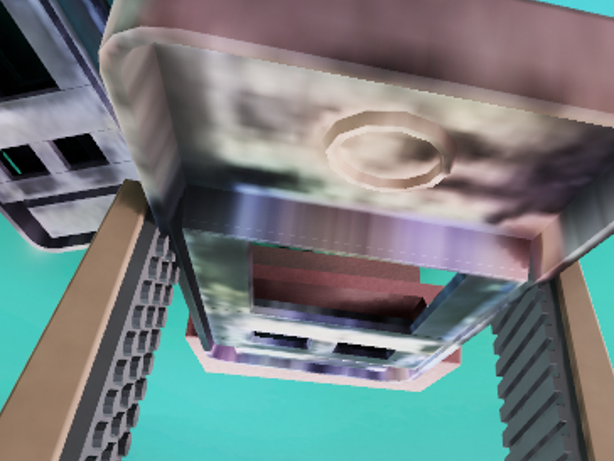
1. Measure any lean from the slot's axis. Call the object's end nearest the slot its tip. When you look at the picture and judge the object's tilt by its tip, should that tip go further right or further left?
The tip should go further right.
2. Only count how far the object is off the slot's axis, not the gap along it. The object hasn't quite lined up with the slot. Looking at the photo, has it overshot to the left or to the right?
It has overshot to the left.
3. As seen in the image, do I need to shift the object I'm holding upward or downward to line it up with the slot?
upward
